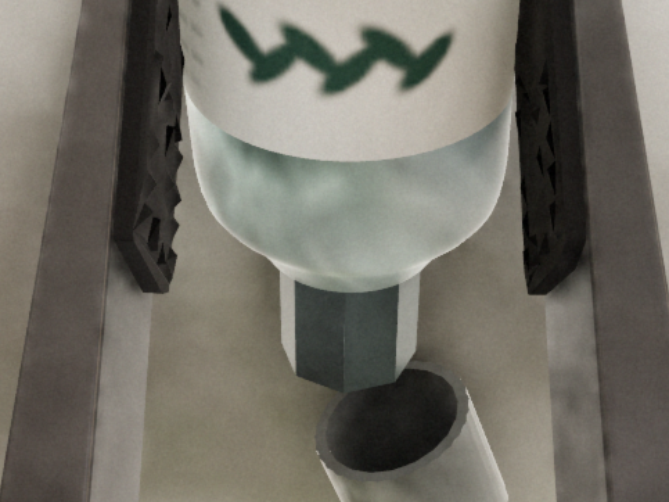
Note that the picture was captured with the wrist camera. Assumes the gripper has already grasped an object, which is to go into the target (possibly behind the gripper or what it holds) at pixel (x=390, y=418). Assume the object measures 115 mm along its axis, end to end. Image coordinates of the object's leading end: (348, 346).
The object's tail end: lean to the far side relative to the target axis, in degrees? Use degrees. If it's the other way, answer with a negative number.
-6
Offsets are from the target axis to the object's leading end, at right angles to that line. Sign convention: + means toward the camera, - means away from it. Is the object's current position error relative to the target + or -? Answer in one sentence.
The error is -.
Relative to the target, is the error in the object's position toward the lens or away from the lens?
Away from the lens
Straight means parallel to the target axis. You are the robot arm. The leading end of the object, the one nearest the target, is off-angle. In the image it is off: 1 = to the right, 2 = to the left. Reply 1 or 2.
2
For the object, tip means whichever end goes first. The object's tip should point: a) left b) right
b
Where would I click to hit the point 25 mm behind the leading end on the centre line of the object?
(348, 204)
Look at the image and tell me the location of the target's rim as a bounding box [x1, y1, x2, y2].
[327, 368, 457, 472]
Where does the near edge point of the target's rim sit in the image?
(411, 463)
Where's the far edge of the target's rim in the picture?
(372, 377)
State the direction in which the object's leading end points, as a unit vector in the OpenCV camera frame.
[0.02, 0.86, 0.50]
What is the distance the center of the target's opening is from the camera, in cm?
17.5 cm
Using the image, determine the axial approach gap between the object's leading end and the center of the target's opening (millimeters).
15
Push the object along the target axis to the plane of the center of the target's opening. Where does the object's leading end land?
(380, 418)
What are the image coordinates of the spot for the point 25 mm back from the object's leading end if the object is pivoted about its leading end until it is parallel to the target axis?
(287, 211)
